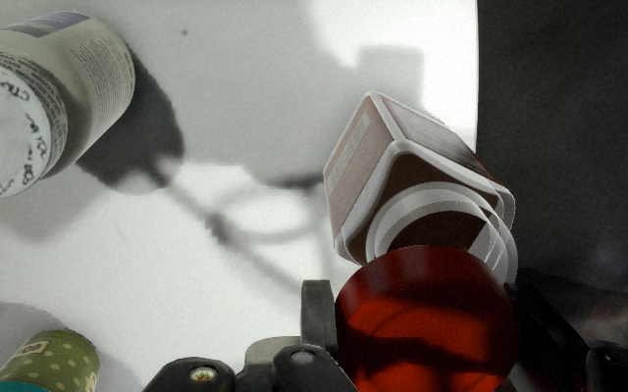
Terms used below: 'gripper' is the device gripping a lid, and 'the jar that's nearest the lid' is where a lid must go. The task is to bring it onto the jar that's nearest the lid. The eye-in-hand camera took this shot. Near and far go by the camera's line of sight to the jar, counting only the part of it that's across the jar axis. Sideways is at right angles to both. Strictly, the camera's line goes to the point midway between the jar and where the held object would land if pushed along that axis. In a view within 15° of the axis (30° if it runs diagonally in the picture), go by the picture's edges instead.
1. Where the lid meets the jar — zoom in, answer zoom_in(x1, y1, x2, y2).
zoom_in(250, 32, 610, 392)
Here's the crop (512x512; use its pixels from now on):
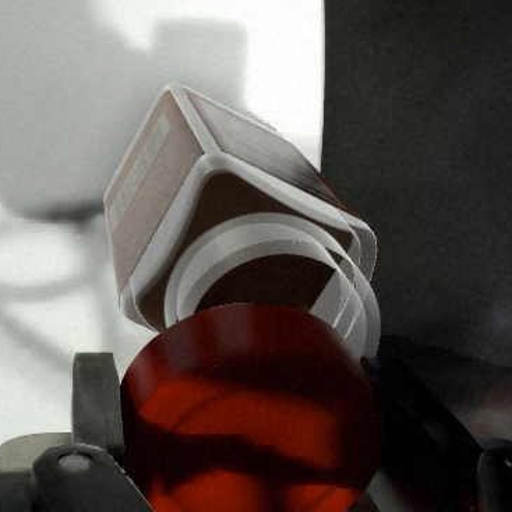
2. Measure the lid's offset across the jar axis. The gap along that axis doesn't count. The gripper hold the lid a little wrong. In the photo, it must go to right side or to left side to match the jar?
Right side
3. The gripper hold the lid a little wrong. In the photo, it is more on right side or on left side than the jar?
Left side
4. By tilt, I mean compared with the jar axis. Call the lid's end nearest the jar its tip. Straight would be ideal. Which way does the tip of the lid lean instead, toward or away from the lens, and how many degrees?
Toward the lens, 9°
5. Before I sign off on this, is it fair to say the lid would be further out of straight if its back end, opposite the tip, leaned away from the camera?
Yes
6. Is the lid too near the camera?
No
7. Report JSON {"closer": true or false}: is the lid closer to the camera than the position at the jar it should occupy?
{"closer": false}
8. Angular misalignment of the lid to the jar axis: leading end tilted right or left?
Right
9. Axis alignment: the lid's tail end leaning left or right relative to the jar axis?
Left
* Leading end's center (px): (239, 404)
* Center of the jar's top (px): (277, 338)
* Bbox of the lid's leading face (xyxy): [116, 302, 364, 493]
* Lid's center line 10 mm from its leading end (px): (249, 443)
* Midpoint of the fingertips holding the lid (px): (231, 396)
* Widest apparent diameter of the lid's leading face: 250 px
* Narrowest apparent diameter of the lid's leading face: 189 px
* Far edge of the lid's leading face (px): (277, 486)
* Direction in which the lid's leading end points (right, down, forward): [-0.03, -0.50, 0.86]
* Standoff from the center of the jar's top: 7.8 mm
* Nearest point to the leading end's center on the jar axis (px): (287, 358)
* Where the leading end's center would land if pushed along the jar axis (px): (232, 382)
